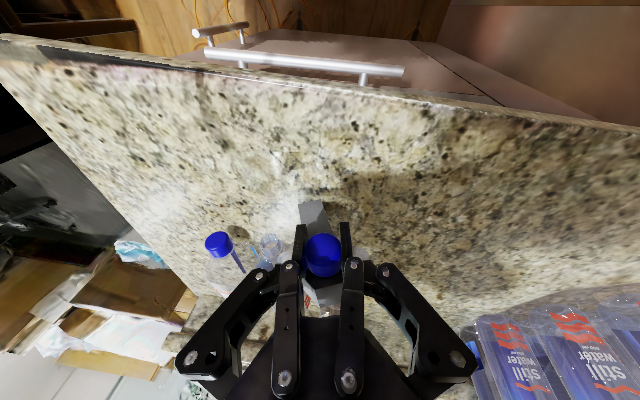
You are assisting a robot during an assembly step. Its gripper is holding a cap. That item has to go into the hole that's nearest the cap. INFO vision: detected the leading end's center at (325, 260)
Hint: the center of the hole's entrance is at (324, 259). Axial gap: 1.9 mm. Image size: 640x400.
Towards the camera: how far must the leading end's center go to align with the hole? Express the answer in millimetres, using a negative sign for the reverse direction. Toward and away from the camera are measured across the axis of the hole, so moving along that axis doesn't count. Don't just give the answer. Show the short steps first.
Leading end at (325, 260), hole at (324, 259)
Gap along the axis ≈ 1.9 mm
Pushed straight in, it lands at (325, 261)
Its miss has a component of 1.6 px nearer to the camera
Scale that way ≈ 1.07 px/mm
Offset = 1.6 / 1.07 = 1.5 mm
So: -1.5

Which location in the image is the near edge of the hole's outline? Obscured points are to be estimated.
(328, 278)

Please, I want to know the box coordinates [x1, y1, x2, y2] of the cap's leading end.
[307, 244, 342, 277]

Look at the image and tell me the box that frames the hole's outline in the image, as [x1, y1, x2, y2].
[305, 243, 344, 278]

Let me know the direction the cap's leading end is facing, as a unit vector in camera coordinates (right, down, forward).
[0.11, 0.71, 0.70]

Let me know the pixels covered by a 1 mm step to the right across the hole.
1.2

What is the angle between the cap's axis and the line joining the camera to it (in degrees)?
29

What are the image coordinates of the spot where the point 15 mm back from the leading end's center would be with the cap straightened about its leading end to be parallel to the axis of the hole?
(323, 249)

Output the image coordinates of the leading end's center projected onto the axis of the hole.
(324, 258)
